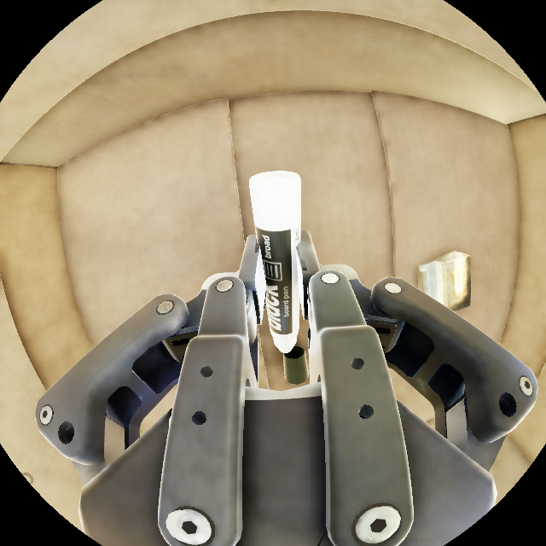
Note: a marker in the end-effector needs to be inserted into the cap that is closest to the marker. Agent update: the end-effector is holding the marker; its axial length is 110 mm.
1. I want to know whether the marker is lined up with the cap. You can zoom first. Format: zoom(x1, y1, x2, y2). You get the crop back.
zoom(230, 280, 340, 390)
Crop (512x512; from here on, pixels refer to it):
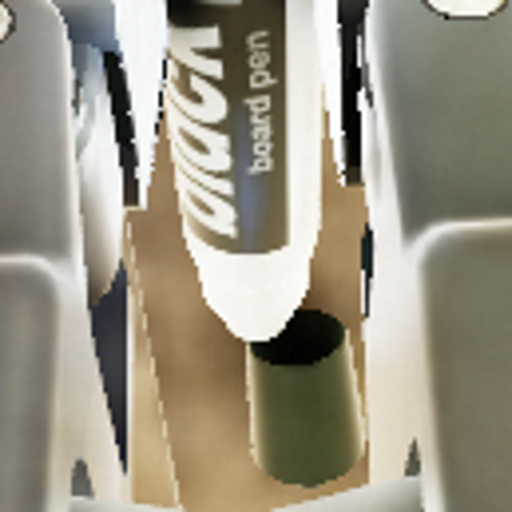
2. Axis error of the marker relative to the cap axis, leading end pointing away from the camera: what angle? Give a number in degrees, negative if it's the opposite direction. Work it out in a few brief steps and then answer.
If it were straight, the marker would be seen about 56° from end-on
It's seen about 31° from end-on
Its tail end leans 56 - 31 = 25° nearer to the camera, so its leading end points further from the camera
=> +25
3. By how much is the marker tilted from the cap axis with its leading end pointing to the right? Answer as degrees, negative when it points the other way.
-3
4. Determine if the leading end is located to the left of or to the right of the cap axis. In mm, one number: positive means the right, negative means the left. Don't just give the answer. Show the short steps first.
Leading end at (256, 317), cap at (296, 338)
Gap along the axis ≈ 6.7 mm
Pushed straight in, it lands at (261, 354)
Its miss has a component of 36.9 px to the left
Scale that way ≈ 6.72 px/mm
Offset = 36.9 / 6.72 = 5.5 mm
=> -5.5
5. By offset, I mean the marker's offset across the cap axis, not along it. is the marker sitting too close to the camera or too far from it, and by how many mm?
too close to the camera, 3.1 mm
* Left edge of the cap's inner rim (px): (248, 344)
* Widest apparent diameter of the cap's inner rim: 98 px
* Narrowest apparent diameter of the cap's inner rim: 55 px
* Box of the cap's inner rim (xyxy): [248, 311, 345, 367]
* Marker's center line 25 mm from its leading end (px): (250, 215)
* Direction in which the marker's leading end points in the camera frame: [0.07, 0.77, 0.63]
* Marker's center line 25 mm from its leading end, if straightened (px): (235, 165)
